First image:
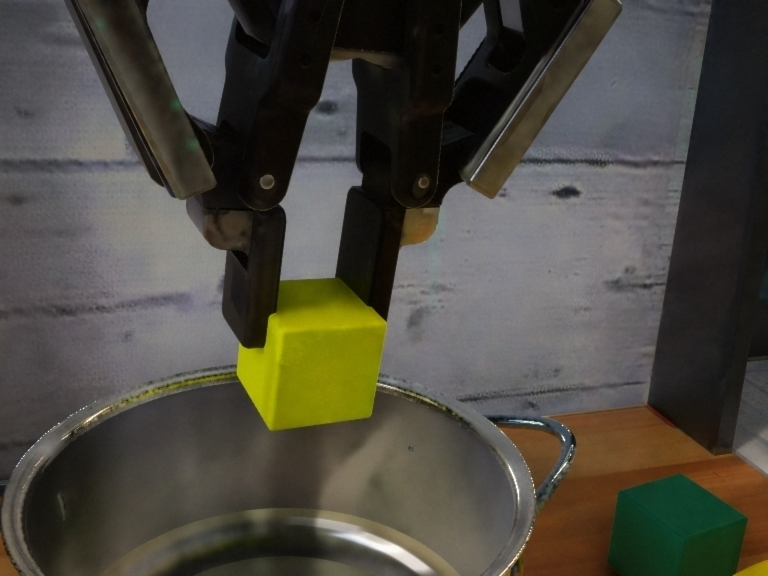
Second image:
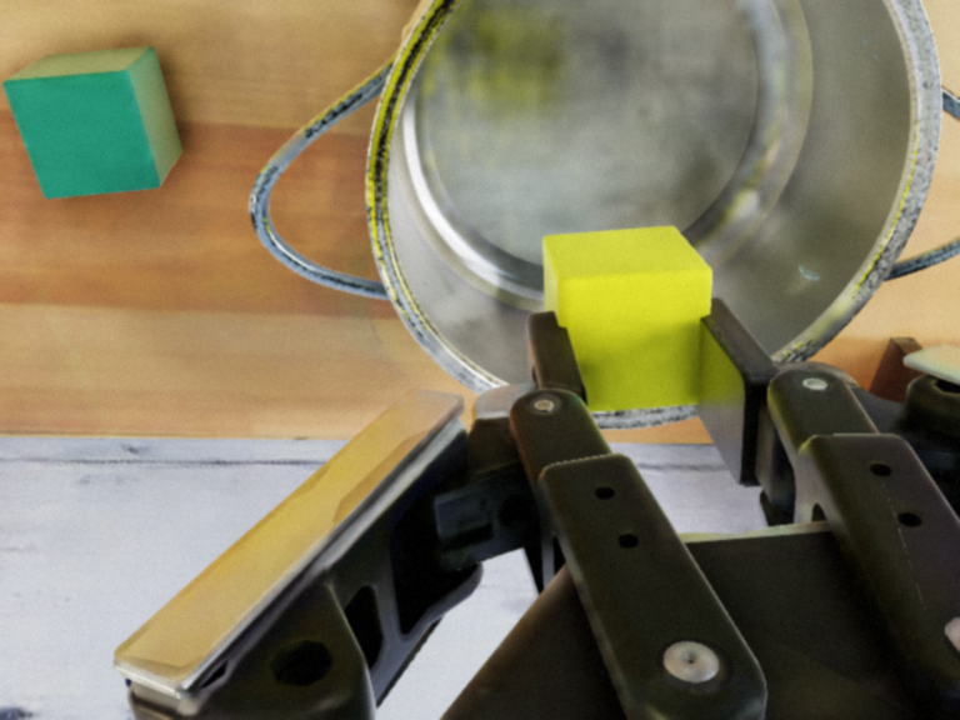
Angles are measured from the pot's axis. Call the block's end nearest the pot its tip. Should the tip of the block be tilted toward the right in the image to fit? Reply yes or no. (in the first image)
yes
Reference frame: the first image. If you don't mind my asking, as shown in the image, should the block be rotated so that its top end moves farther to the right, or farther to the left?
Its top end should move 5.8° farther to the left.
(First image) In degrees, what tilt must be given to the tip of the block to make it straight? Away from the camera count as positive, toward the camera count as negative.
-5.1°
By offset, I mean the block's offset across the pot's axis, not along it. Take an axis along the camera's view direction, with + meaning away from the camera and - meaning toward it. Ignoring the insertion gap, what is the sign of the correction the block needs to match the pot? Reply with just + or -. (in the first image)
-
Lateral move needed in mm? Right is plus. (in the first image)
-5.9 mm
